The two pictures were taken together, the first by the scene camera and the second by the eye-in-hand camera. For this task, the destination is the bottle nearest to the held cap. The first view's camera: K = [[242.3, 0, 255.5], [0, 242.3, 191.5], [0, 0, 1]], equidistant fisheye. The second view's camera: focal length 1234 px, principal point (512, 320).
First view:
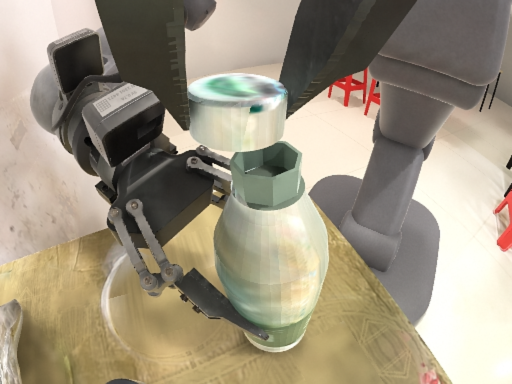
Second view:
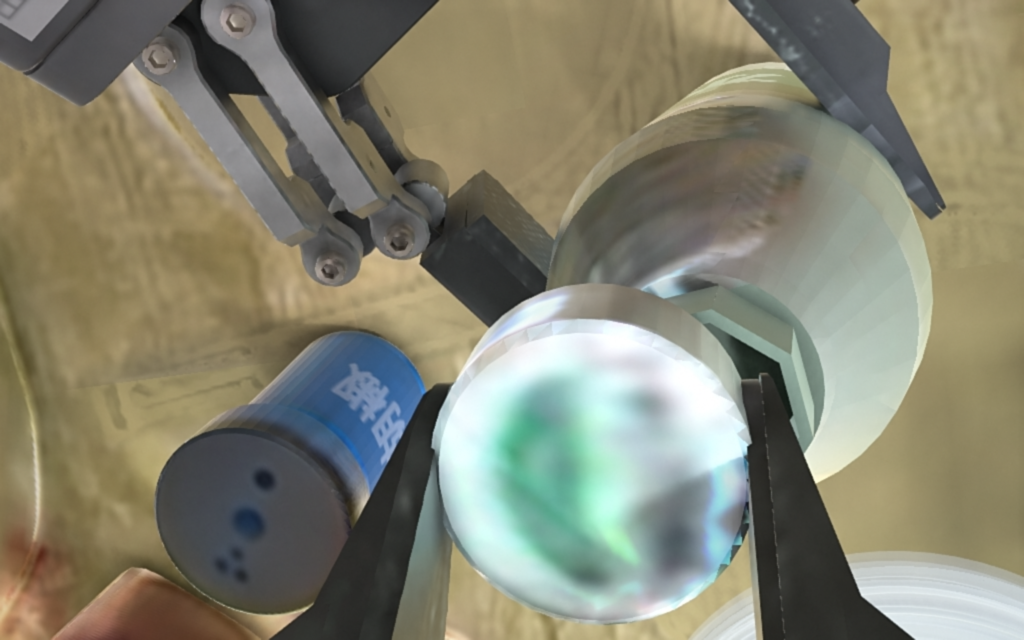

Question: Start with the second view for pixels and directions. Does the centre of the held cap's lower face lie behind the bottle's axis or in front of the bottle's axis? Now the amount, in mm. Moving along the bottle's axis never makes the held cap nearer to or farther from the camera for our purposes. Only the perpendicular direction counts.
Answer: 0.1 mm in front
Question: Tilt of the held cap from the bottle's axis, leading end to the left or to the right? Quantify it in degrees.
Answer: 5.7° left
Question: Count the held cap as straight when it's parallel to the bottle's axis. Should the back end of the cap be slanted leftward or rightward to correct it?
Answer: It should be slanted leftward.
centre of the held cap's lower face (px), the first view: (236, 127)
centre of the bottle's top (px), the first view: (266, 156)
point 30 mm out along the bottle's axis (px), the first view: (262, 69)
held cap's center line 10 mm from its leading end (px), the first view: (236, 98)
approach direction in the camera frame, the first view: [0.06, 0.74, 0.67]
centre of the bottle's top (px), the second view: (695, 420)
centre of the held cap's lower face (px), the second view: (601, 425)
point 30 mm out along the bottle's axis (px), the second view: (664, 537)
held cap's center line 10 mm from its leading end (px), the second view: (594, 463)
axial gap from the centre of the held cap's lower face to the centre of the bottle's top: 11.2 mm
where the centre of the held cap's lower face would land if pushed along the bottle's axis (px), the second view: (617, 390)
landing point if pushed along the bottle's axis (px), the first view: (240, 156)
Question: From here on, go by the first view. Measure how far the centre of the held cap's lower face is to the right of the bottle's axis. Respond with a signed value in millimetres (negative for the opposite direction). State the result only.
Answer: -9.0
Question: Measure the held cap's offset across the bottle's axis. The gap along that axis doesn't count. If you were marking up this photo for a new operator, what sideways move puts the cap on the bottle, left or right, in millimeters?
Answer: Right, 9.0 mm
